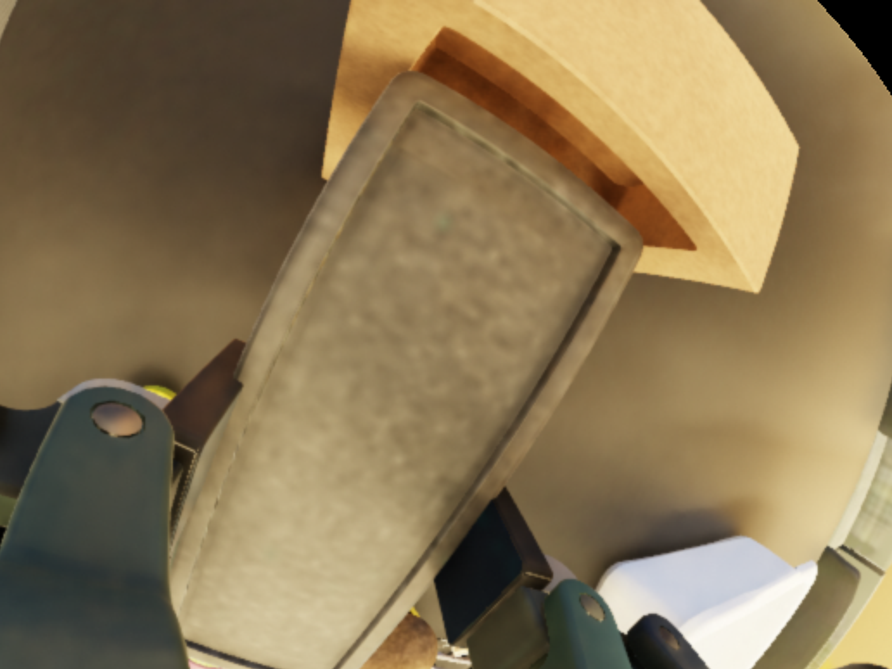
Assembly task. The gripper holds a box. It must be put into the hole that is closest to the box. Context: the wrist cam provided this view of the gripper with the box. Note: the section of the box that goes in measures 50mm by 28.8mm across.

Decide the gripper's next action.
Twist the box 3° clockwise, as seen from its tail end. Shift the box 0.5 cm to the right and 0.9 cm toward the viewer. Then slide it straight in.

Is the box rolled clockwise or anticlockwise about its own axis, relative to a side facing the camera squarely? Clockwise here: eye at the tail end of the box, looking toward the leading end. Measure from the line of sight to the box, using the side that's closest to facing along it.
Clockwise

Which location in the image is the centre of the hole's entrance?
[543, 157]

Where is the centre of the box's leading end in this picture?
[507, 165]

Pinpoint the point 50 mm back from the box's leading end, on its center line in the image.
[376, 402]

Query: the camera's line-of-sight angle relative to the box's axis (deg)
65°

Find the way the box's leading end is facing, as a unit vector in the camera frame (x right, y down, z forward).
[0.47, -0.85, -0.24]

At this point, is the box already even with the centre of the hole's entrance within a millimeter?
Yes

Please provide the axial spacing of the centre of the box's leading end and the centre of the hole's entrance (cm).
0.1 cm

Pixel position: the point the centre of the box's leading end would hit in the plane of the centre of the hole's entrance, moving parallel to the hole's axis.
[508, 163]

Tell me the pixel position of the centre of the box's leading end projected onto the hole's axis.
[542, 159]

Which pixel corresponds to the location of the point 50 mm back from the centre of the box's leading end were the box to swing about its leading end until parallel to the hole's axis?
[374, 401]
